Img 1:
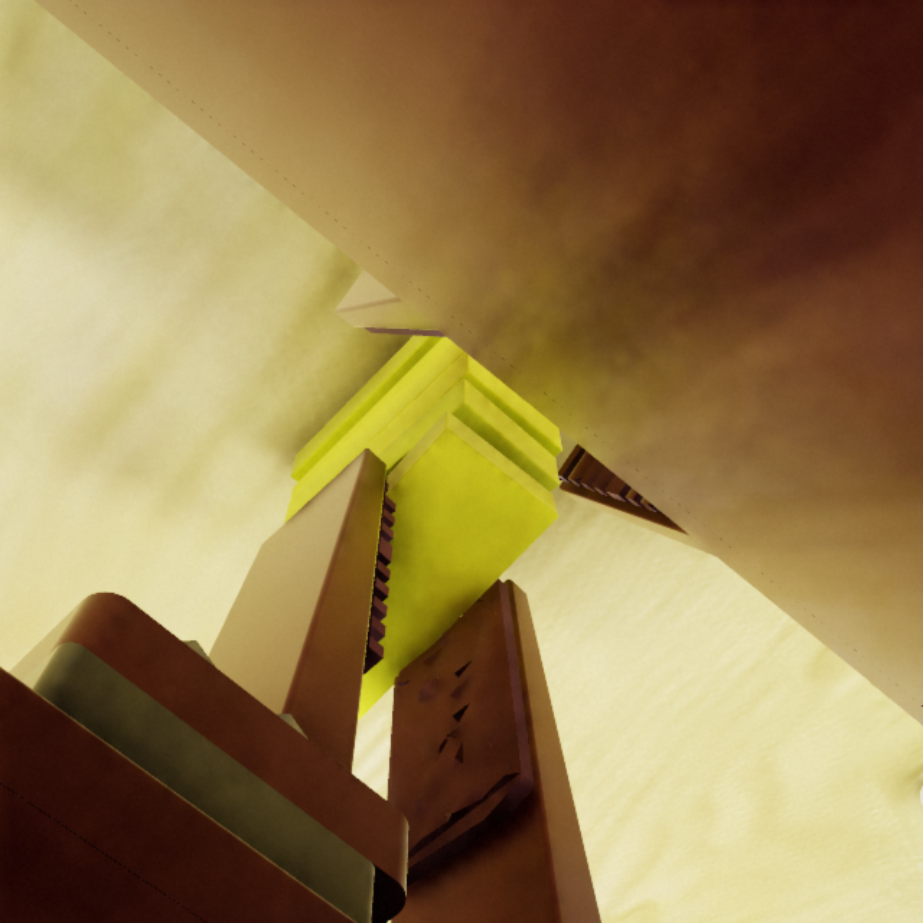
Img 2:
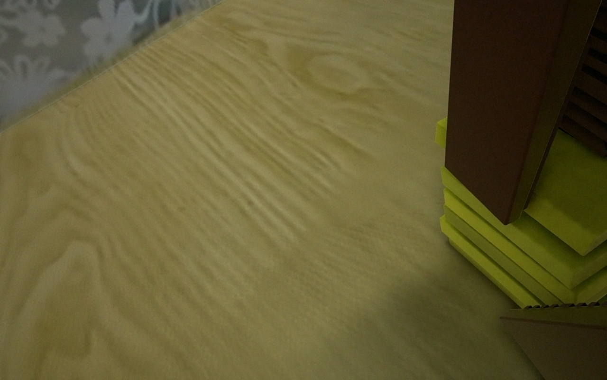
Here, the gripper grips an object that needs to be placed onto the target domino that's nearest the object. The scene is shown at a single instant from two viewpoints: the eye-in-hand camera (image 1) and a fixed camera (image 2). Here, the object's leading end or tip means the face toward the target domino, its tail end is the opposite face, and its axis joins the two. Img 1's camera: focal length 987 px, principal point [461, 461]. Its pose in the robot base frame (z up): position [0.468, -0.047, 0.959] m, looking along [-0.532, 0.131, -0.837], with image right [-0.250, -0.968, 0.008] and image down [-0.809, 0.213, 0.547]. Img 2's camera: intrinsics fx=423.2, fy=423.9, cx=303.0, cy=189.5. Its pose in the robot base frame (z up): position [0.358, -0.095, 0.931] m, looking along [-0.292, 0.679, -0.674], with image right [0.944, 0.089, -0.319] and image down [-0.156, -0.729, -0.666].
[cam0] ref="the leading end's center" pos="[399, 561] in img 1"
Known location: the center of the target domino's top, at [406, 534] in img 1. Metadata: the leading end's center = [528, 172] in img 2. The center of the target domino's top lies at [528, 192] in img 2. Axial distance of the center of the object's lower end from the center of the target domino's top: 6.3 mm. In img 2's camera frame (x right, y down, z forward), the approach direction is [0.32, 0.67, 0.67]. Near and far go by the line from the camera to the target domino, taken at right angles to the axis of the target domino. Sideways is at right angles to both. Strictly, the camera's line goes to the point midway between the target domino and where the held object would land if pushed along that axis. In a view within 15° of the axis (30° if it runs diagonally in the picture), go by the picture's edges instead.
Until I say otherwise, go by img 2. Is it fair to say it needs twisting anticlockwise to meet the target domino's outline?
No
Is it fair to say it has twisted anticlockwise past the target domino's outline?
Yes
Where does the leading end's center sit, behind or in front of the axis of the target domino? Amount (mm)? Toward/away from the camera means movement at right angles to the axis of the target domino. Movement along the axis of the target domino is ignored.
Behind, 0.8 mm
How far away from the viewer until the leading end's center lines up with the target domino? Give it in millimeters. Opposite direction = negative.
-0.8
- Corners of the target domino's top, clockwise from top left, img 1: [259, 580], [463, 400], [562, 485], [358, 647]
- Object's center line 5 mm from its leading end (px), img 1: [398, 578]
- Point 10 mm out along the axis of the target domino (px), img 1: [403, 577]
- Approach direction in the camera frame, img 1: [-0.01, -0.55, 0.84]
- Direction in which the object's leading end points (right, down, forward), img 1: [-0.02, -0.39, 0.92]
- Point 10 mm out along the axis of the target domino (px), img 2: [529, 164]
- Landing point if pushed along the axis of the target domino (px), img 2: [527, 189]
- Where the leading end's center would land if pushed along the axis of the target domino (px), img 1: [401, 535]
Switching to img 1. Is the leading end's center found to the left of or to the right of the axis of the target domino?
Left
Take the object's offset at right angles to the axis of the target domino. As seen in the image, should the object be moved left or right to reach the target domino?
Right
